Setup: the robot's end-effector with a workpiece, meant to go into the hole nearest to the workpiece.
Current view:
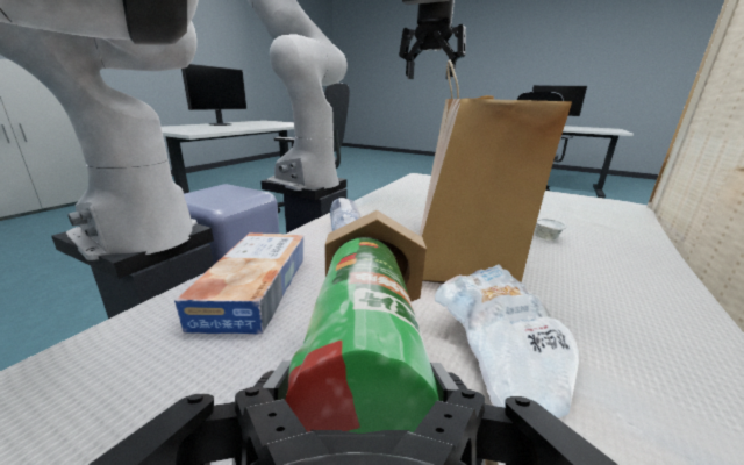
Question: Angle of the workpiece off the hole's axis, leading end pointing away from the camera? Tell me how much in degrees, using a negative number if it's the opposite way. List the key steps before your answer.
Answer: If it were straight, the workpiece would be seen about 29° from end-on
It's seen about 18° from end-on
Its rear end leans 29 - 18 = 11° nearer to the camera, so its leading end points further from the camera
So: 11
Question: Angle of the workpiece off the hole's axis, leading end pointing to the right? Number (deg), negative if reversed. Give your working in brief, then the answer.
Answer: Leading end at (364, 270)
50 mm back along its center line: (363, 288)
If it were straight, that would be at (362, 298)
The difference has a component of 0.7 px to the right
At about 1.16 px/mm, that's 0.7 / 1.16 = 0.6 mm
Its rear end leans asin(0.6 / 50) = 1° that way, so its leading end points to the left
So: -1
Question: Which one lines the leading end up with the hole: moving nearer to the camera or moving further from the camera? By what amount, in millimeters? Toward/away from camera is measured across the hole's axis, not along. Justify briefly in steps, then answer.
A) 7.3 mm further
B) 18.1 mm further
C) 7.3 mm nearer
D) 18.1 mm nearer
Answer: Leading end at (364, 270), hole at (374, 272)
Gap along the axis ≈ 8.0 mm
Pushed straight in, it lands at (364, 266)
Its miss has a component of 6.2 px nearer to the camera
Scale that way ≈ 0.85 px/mm
Offset = 6.2 / 0.85 = 7.3 mm
So: A
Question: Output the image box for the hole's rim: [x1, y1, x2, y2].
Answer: [338, 240, 409, 302]
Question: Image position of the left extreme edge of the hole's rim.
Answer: (338, 272)
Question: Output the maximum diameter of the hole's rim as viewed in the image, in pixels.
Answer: 71 px
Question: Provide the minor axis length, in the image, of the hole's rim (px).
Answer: 62 px
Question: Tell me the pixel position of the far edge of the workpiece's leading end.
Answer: (363, 301)
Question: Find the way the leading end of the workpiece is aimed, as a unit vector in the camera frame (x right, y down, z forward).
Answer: [-0.02, -0.20, 0.98]
